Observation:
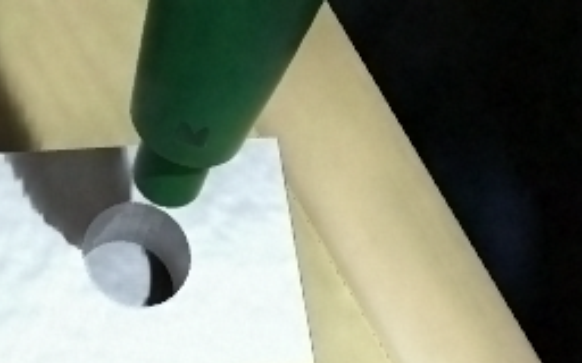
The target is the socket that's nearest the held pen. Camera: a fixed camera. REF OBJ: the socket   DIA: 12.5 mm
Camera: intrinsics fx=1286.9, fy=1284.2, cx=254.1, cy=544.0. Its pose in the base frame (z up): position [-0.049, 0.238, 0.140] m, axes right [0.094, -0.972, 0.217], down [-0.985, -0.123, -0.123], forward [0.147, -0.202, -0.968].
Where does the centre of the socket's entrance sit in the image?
[137, 254]
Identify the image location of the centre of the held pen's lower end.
[164, 185]
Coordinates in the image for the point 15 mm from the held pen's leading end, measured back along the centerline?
[203, 77]
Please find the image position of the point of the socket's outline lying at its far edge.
[155, 206]
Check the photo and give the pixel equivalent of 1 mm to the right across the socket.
8.9
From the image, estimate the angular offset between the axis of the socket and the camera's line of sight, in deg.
21
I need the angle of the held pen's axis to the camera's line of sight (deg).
41
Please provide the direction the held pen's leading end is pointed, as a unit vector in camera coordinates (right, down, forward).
[-0.29, 0.39, 0.87]
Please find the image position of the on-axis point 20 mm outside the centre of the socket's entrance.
[163, 185]
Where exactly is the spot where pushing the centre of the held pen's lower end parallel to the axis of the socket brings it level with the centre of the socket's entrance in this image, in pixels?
[136, 257]
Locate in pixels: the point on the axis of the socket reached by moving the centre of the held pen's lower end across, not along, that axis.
[164, 181]
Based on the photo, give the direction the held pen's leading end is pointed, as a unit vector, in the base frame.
[-0.28, 0.06, -0.96]
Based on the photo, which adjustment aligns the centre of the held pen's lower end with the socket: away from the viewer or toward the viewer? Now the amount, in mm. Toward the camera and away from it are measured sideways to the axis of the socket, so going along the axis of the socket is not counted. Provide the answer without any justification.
0.4 mm away
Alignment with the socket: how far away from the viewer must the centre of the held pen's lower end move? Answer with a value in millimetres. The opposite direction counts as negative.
0.4
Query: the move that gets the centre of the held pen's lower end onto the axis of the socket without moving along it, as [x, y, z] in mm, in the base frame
[0.4, 0.0, 0.0]
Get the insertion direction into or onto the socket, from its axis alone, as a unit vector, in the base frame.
[0.00, 0.00, -1.00]
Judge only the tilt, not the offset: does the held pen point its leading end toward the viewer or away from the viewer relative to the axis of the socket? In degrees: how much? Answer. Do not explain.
17° toward
